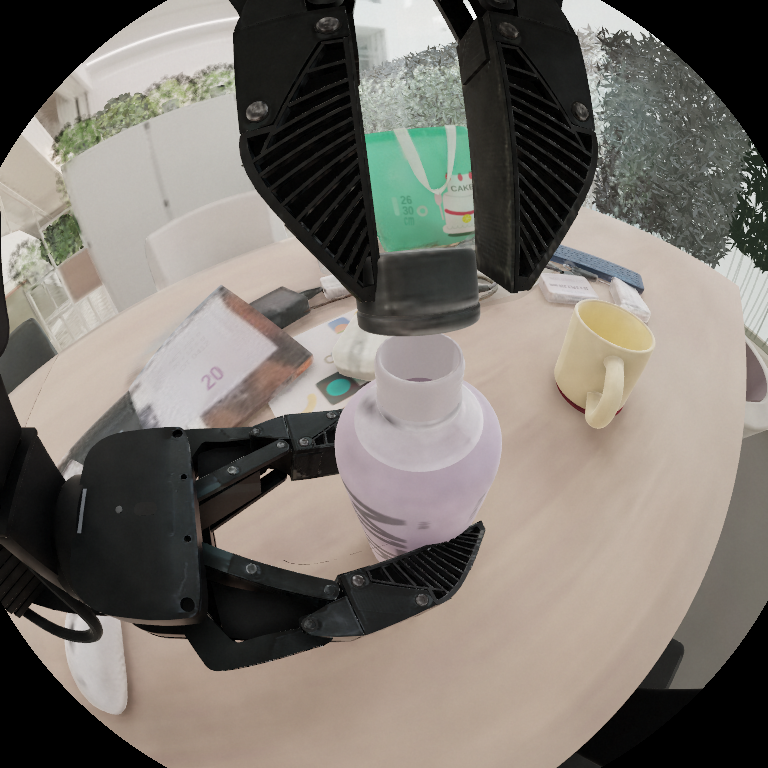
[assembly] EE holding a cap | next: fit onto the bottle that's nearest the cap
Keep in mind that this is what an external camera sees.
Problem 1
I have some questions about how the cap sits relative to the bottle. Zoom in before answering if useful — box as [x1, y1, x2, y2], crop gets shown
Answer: [330, 180, 550, 400]
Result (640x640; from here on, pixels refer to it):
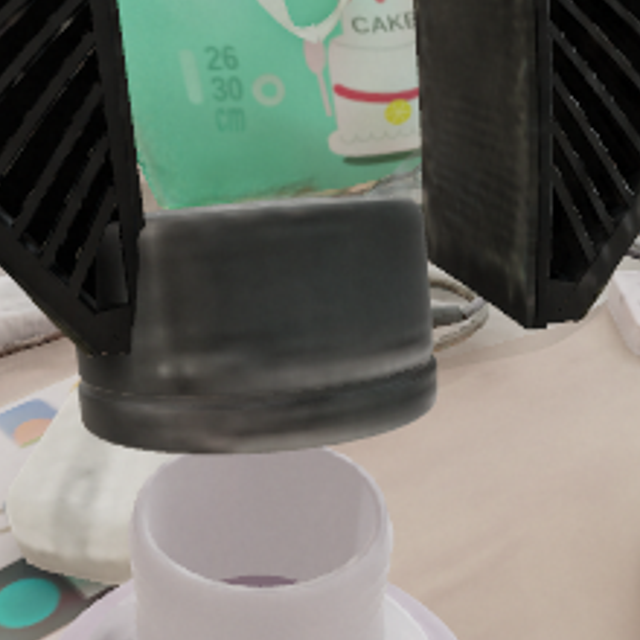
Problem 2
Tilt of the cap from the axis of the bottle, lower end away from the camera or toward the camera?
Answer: Toward
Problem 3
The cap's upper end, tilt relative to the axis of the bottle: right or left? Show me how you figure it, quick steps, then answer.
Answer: Lower end at (259, 403)
10 mm back along its center line: (249, 289)
If it were straight, that would be at (258, 300)
The difference has a component of 8.7 px left
At about 12.23 px/mm, that's 8.7 / 12.23 = 0.7 mm
Its upper end leans asin(0.7 / 10) = 4° that way, so its lower end points right
Answer: Left
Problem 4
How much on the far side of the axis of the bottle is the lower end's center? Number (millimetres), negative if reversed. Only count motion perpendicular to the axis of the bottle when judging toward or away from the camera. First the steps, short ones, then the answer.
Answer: Lower end at (259, 403), bottle at (260, 506)
Gap along the axis ≈ 11.0 mm
Pushed straight on, it lands at (259, 502)
Its miss has a component of 4.1 px away from the camera
Scale that way ≈ 6.73 px/mm
Offset = 4.1 / 6.73 = 0.6 mm
Answer: 0.6
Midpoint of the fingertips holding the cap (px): (251, 317)
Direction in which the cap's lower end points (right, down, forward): [0.11, 0.89, 0.43]
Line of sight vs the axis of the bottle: 51°
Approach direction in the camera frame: [0.07, 0.71, 0.70]
